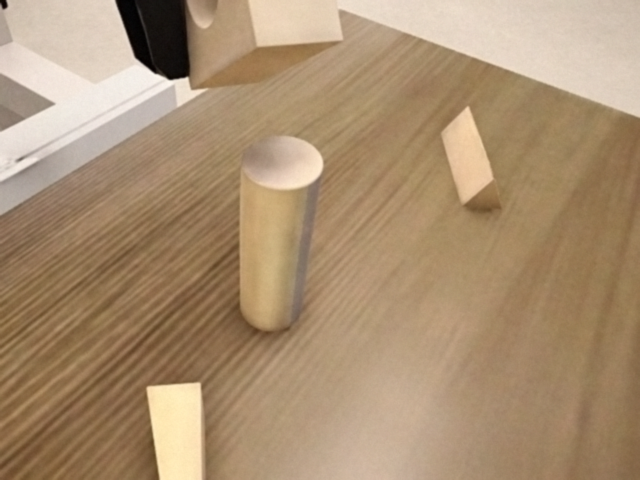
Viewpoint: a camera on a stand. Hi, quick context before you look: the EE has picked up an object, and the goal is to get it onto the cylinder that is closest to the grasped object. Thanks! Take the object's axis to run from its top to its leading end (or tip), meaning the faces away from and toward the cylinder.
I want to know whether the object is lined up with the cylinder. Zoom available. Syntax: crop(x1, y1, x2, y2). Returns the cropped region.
crop(60, 0, 400, 340)
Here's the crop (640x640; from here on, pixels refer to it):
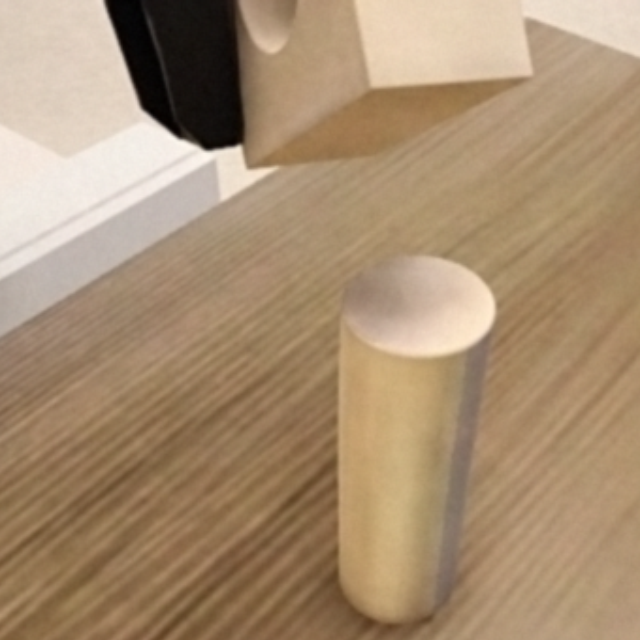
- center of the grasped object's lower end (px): [374, 129]
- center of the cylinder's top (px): [419, 300]
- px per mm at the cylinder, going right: 5.3
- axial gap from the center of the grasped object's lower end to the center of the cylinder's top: 26 mm
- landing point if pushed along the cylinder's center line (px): [371, 250]
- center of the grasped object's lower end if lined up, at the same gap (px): [427, 178]
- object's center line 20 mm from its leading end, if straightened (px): [376, 17]
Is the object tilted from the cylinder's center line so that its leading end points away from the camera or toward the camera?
toward
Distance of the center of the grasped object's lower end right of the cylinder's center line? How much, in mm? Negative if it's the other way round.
-10
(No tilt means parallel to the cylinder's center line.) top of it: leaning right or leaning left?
left
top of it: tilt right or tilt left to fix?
right
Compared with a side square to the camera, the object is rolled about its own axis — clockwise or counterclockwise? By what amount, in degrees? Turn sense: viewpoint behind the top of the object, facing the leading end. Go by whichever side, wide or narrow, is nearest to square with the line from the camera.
counterclockwise, 26.4°
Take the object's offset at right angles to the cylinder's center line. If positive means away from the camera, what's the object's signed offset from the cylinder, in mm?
+15 mm
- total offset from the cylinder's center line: 18 mm
